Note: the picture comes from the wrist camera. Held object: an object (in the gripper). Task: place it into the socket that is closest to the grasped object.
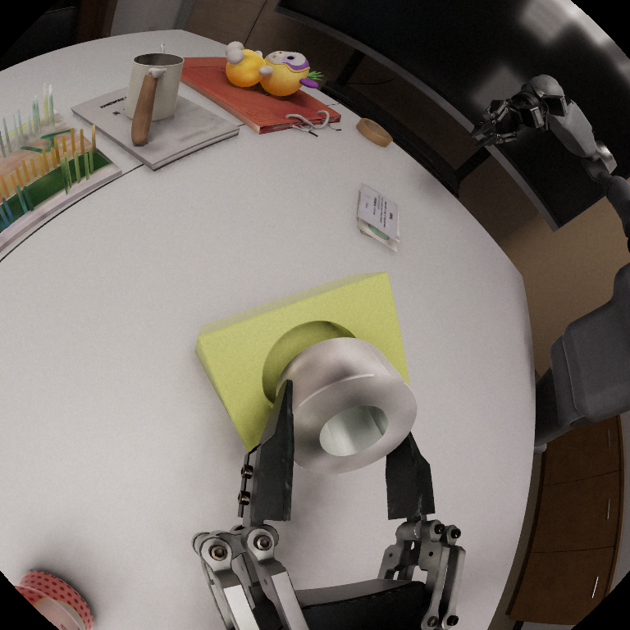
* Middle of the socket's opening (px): (317, 375)
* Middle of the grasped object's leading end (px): (335, 389)
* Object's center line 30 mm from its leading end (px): (352, 428)
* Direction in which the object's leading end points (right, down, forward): [-0.21, -0.38, 0.90]
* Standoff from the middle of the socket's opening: 15.4 mm
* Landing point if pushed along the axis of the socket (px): (324, 380)
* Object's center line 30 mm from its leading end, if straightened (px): (363, 411)
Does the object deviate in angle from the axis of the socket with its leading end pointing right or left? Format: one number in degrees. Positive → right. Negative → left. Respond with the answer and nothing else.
8.1
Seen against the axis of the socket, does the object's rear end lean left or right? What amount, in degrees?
Left, 8.1 deg
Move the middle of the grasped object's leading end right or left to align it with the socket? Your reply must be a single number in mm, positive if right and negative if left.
-4.2
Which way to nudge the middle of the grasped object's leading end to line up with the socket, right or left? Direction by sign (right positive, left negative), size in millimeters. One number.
-4.2
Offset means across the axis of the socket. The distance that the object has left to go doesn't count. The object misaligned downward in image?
Yes
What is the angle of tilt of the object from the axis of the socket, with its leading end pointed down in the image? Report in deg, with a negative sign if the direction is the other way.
-16.2
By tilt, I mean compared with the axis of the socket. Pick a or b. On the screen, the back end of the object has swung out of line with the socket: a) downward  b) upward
a
